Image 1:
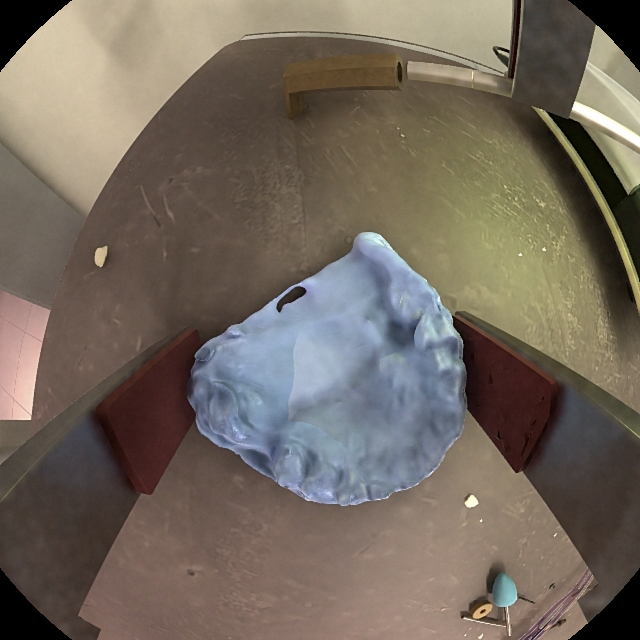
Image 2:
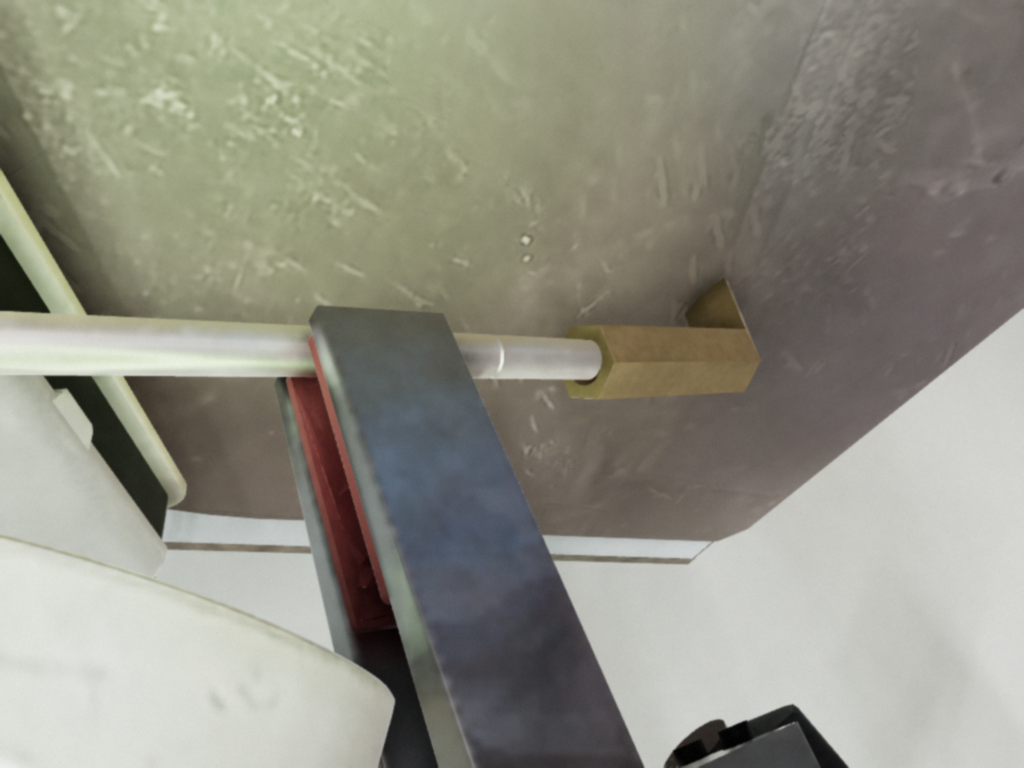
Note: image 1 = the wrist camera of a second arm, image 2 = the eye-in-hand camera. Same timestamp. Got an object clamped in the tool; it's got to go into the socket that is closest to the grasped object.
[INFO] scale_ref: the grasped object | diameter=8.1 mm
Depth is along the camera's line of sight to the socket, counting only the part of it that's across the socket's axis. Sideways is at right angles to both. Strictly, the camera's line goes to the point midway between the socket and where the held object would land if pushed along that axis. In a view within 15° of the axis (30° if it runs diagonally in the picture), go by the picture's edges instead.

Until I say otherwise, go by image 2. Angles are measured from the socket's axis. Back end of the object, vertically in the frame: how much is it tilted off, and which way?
2°, up
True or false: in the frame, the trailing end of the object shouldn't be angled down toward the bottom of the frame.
False
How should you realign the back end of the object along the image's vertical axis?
Tilt it down
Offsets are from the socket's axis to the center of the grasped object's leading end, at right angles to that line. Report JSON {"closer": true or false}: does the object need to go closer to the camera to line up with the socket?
{"closer": false}
